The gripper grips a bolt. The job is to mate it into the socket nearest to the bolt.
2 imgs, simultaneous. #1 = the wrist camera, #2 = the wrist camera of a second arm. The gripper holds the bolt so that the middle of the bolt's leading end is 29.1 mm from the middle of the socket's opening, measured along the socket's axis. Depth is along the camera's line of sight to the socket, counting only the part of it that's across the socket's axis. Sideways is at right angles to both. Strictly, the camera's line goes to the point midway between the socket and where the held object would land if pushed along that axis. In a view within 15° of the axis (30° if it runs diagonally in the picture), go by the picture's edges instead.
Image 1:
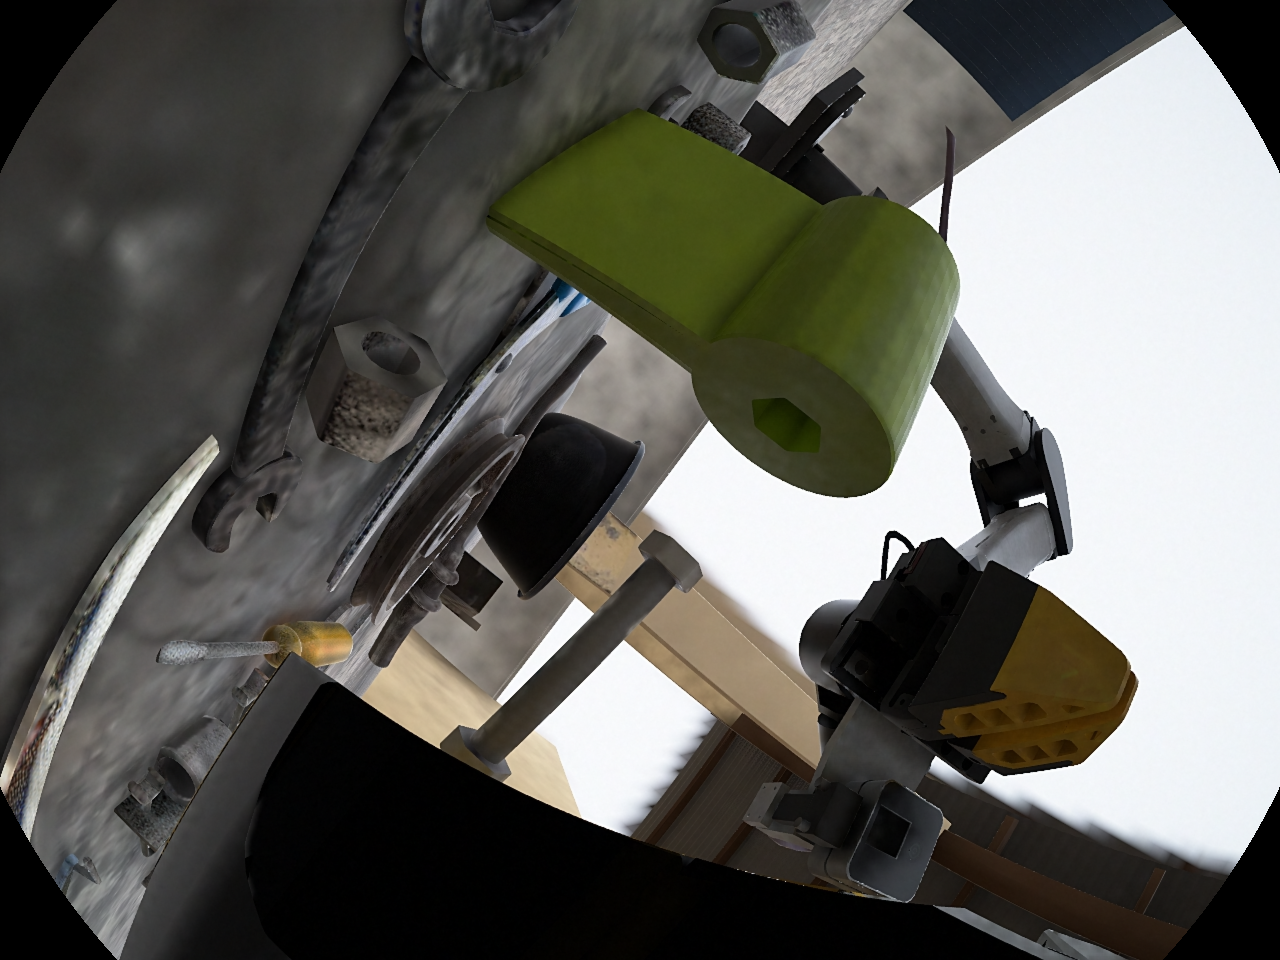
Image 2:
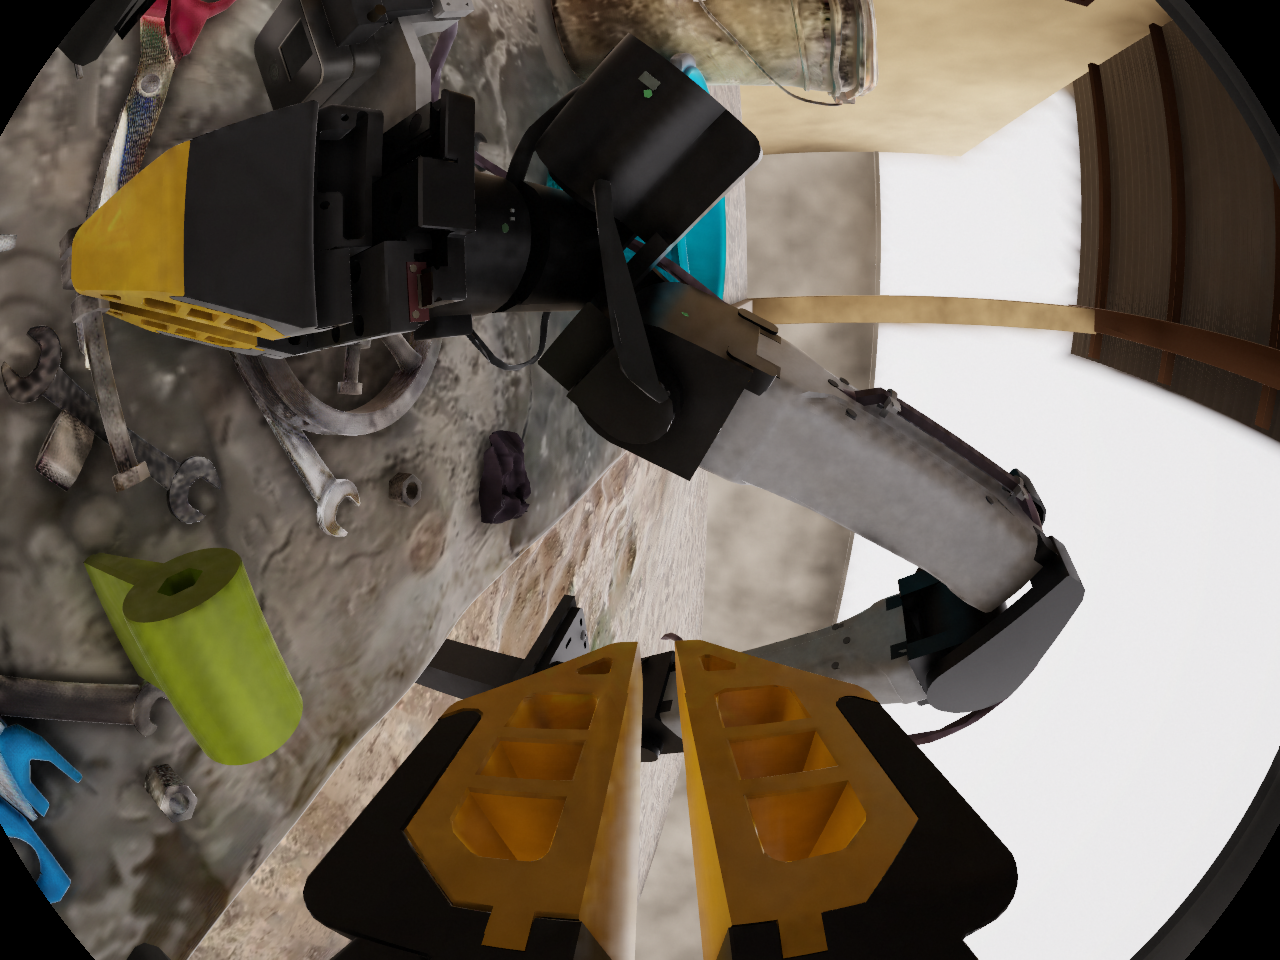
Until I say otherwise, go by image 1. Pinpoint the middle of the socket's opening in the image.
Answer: (785, 426)

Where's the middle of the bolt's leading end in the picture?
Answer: (678, 552)

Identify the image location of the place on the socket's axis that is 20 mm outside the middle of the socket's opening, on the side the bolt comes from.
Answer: (727, 515)

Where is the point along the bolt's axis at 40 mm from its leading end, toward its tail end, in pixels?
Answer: (503, 732)

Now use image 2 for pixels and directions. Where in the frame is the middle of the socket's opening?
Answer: (179, 581)

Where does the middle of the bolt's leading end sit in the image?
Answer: (133, 483)

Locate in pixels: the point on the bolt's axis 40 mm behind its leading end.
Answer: (94, 332)

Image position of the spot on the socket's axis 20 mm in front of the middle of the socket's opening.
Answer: (154, 513)

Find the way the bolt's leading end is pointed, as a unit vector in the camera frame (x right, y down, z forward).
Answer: [0.15, 0.92, 0.36]

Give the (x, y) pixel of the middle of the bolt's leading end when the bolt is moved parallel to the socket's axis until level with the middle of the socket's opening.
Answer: (169, 584)

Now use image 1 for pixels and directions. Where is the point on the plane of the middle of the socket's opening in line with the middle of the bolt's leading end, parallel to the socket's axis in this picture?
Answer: (768, 421)

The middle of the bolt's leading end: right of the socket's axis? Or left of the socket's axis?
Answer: left

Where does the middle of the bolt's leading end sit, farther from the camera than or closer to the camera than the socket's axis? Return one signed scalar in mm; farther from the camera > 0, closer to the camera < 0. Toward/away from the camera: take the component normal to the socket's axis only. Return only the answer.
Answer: 2.1

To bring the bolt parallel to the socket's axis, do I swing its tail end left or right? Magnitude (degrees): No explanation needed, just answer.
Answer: right, 7.2°

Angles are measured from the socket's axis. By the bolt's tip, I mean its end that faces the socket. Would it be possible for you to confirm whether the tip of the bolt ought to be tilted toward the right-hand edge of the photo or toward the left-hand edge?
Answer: It ought to be tilted toward the left-hand edge.

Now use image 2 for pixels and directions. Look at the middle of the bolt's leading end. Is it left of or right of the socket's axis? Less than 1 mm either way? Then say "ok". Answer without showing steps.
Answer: left

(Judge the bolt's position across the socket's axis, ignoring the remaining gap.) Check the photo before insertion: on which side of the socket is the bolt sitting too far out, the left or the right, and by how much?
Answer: The left, 3.5 mm
